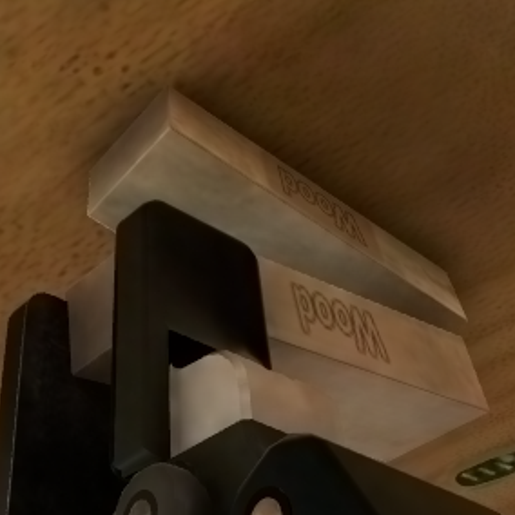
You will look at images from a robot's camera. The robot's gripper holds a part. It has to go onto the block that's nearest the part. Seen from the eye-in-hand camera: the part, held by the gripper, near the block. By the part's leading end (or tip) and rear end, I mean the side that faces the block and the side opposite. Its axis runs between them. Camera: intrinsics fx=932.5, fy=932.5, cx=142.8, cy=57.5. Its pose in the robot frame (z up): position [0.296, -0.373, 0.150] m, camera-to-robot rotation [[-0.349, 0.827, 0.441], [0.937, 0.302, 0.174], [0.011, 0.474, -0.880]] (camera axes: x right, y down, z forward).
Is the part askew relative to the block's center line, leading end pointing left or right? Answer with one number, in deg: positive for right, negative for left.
-2
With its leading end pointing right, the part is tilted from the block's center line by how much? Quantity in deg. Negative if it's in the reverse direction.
-2
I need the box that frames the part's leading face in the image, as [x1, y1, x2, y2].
[63, 215, 462, 389]
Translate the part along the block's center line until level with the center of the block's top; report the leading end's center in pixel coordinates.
(268, 262)
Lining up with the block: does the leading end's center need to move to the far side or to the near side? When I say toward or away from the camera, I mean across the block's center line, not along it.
far side
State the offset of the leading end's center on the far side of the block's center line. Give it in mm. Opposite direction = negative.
-3
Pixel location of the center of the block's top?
(284, 271)
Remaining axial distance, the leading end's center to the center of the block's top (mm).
14 mm
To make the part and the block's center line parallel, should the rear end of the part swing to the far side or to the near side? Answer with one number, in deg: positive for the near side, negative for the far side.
18
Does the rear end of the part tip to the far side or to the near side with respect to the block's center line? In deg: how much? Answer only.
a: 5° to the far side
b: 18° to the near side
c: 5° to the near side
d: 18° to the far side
d
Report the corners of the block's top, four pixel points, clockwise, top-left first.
(169, 123), (471, 321), (381, 394), (83, 217)
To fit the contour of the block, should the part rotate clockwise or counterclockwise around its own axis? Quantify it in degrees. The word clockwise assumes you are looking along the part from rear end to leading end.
counterclockwise, 1°
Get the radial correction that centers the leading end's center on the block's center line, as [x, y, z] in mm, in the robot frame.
[0.8, 3.7, 0.0]
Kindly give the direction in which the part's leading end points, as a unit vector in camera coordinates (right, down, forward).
[-0.11, -0.71, 0.70]
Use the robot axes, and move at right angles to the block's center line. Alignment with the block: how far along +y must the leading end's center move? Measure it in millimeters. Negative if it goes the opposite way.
4
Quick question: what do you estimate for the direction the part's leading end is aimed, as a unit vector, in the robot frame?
[-0.24, -0.19, -0.95]
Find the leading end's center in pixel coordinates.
(278, 315)
